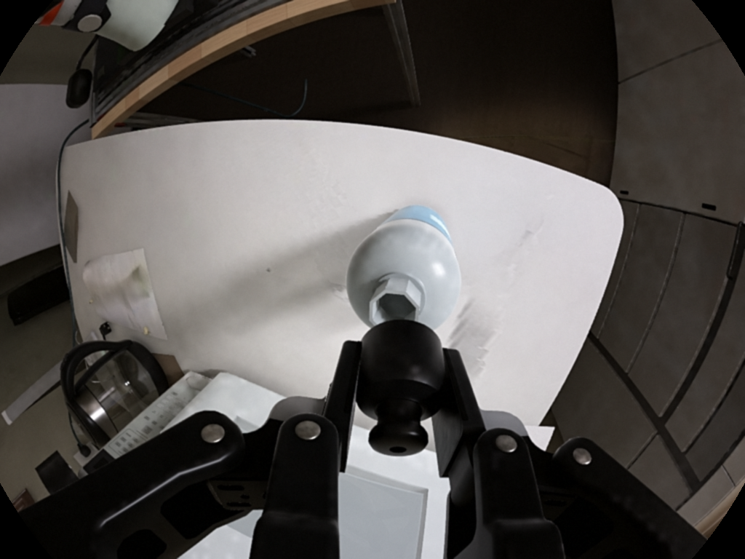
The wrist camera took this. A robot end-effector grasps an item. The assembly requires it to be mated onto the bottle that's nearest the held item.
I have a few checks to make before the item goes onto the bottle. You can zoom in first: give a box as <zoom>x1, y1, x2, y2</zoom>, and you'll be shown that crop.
<zoom>280, 260, 530, 510</zoom>
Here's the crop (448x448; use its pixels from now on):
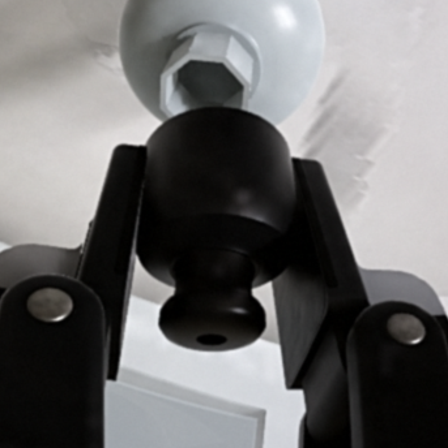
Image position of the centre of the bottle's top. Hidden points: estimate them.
(204, 96)
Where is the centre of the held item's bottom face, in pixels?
(216, 158)
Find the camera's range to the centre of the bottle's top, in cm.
12.4 cm
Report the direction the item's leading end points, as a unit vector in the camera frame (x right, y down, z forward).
[0.08, -0.55, 0.83]
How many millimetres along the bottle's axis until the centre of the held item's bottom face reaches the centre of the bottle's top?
27.2 mm
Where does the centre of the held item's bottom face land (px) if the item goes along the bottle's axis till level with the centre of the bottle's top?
(229, 96)
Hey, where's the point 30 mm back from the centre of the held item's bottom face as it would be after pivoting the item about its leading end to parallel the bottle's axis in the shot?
(192, 269)
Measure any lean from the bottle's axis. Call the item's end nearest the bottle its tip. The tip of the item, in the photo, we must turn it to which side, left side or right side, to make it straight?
right
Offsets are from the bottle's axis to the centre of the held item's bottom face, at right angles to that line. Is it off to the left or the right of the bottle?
right
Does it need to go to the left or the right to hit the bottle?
left
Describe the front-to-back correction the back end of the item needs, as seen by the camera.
Leaning toward the camera
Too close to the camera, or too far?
Too close.
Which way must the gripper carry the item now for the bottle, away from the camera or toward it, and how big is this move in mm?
Away from the camera, 1.5 mm.
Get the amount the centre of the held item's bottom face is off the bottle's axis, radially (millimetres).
5.9 mm
